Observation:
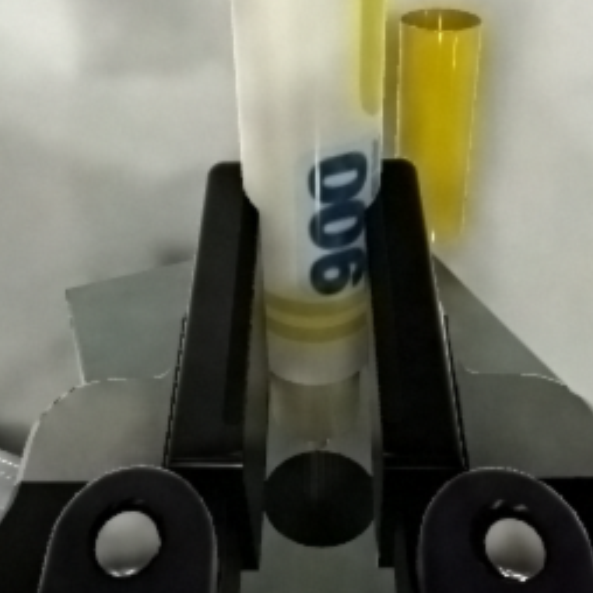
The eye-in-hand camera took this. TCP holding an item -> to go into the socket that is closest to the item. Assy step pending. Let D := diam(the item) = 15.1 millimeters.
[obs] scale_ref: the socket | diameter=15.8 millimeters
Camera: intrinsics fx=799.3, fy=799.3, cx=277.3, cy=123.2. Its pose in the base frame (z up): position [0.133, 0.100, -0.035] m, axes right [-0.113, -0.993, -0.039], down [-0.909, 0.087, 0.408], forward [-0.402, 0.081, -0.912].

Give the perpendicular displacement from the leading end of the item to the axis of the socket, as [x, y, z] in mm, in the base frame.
[0.0, -0.4, 2.2]
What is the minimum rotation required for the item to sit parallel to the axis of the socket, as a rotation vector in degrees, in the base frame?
[0, 5, 0]
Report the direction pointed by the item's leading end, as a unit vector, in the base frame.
[-0.99, 0.08, -0.08]
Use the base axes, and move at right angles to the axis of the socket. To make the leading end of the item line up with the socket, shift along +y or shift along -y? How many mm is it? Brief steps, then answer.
Move right ≈ 0.4 mm, along [-0.08, -1.00, -0.01]
Move to the far side ≈ -2.2 mm, along [0.00, 0.01, -1.00]
y: 0.4 × -1.0 + -2.2 × 0.01 = -0.4 mm
Final answer: 0.4 mm -y
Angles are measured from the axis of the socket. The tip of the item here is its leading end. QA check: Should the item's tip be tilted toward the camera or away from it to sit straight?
The tip should be tilted 5° toward the camera.
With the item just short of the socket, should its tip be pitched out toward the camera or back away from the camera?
Out toward the camera
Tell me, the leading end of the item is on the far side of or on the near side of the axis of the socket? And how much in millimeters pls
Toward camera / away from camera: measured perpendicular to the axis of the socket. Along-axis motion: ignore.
2.2 mm to the far side
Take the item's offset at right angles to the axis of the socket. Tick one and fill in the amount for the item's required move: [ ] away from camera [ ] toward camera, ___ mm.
Toward camera, 2.2 mm
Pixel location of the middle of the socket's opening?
(320, 496)
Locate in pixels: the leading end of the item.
(316, 445)
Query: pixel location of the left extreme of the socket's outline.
(262, 496)
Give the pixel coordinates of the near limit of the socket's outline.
(321, 547)
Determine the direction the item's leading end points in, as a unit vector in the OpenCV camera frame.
[0.04, 0.88, 0.48]
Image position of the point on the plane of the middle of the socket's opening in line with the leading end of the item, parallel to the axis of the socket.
(317, 482)
